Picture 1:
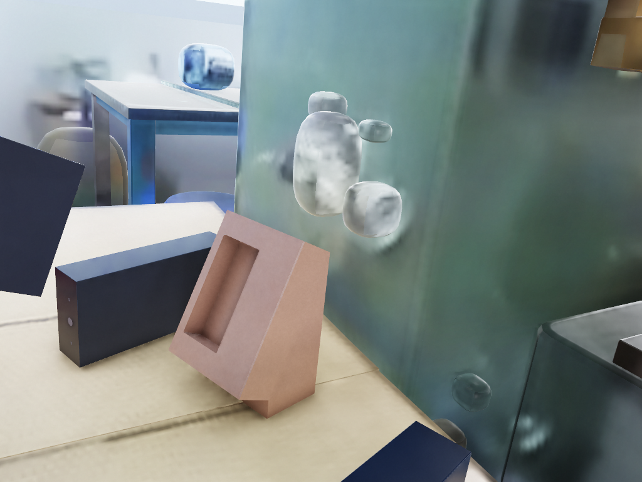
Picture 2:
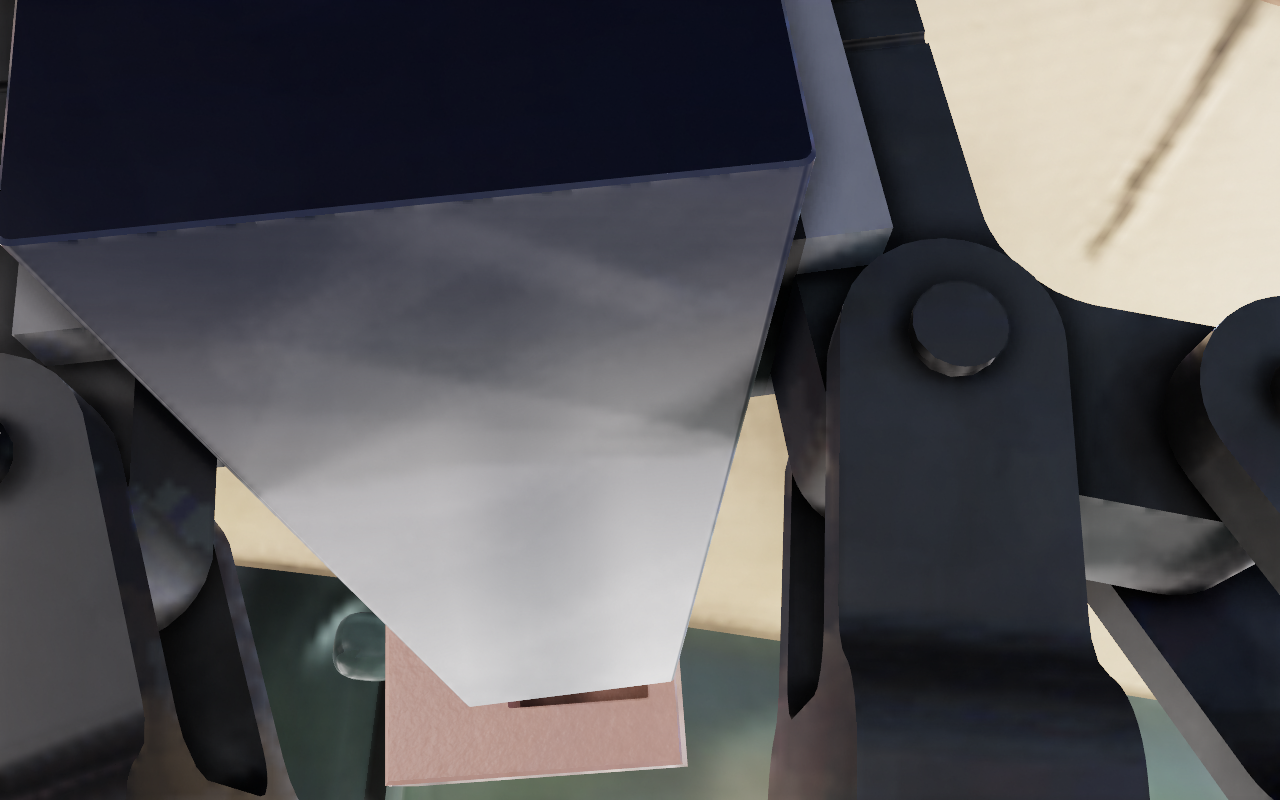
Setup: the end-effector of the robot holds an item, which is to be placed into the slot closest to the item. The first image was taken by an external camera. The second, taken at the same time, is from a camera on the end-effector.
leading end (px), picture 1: (51, 225)
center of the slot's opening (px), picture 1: (220, 292)
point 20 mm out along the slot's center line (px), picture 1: (201, 287)
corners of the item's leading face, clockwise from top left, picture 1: (60, 157), (86, 165), (41, 297), (18, 280)
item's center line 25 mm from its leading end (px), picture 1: (5, 213)
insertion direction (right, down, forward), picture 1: [0.54, 0.24, 0.81]
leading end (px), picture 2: (549, 475)
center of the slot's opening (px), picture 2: (570, 558)
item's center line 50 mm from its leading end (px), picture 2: (526, 362)
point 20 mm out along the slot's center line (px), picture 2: (560, 545)
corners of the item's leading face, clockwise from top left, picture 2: (438, 293), (620, 274), (674, 681), (466, 707)
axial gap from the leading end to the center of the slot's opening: 135.2 mm
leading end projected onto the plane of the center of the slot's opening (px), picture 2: (622, 595)
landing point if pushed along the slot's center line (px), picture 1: (214, 271)
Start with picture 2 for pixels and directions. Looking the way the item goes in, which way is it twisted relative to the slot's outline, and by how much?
Counterclockwise, 3°
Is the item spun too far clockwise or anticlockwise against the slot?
anticlockwise
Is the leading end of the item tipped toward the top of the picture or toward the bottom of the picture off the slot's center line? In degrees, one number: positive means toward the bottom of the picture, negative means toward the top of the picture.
3
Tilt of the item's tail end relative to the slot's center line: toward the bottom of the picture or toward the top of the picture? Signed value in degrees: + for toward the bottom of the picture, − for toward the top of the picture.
-3
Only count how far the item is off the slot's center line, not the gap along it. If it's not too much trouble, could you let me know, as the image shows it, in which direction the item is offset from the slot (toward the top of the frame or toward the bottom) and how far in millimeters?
Toward the bottom of the frame, 10.8 mm
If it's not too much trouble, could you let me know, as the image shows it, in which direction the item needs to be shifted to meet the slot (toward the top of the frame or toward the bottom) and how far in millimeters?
Toward the top of the frame, 10.8 mm
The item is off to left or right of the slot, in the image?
Right
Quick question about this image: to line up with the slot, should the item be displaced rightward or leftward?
It should be displaced leftward.
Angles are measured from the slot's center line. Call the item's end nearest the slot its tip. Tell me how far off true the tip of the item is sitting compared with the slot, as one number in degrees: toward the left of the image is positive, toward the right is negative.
5°
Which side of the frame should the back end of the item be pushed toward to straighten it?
Left
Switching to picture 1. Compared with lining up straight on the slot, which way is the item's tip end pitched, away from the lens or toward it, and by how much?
Toward the lens, 6°
